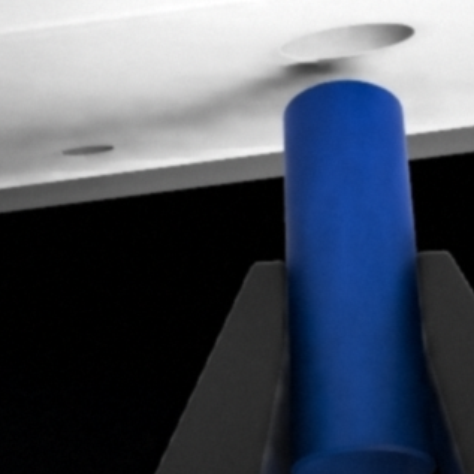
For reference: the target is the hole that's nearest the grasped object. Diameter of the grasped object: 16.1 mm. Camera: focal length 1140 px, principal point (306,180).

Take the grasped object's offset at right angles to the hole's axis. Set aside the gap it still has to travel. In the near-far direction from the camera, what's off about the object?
It's too far from the camera.

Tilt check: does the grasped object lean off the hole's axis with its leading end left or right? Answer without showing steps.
right

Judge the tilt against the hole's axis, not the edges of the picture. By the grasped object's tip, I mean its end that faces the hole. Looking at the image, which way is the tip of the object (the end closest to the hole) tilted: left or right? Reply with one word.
right

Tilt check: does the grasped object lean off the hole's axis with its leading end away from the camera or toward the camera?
away

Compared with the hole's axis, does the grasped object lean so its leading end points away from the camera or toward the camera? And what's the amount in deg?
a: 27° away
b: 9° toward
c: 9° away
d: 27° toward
a
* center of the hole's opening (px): (347,42)
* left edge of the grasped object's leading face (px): (283,120)
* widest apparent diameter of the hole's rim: 134 px
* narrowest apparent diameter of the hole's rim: 30 px
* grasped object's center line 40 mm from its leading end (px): (359,393)
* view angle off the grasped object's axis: 54°
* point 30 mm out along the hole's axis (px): (380,280)
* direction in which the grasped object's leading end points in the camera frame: [-0.03, -0.84, 0.55]
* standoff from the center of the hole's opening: 7 mm
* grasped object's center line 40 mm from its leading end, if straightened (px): (384,413)
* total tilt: 27°
